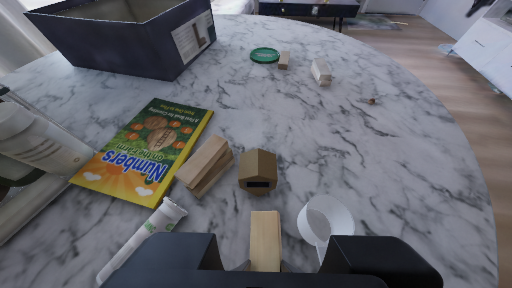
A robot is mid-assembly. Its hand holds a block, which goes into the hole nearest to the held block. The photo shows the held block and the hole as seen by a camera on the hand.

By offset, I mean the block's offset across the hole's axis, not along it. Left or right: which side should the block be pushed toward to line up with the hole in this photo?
left
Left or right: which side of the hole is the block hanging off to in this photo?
right
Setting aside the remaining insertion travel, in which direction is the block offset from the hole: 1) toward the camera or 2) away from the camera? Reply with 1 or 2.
1
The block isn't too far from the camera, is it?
No, it isn't.
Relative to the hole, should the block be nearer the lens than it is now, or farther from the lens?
Farther
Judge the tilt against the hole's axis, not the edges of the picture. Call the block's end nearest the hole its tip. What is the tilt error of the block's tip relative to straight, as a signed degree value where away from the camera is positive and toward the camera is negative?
-4°
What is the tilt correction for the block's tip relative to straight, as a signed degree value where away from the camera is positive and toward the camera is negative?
+4°
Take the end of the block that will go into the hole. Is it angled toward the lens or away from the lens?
Toward the lens
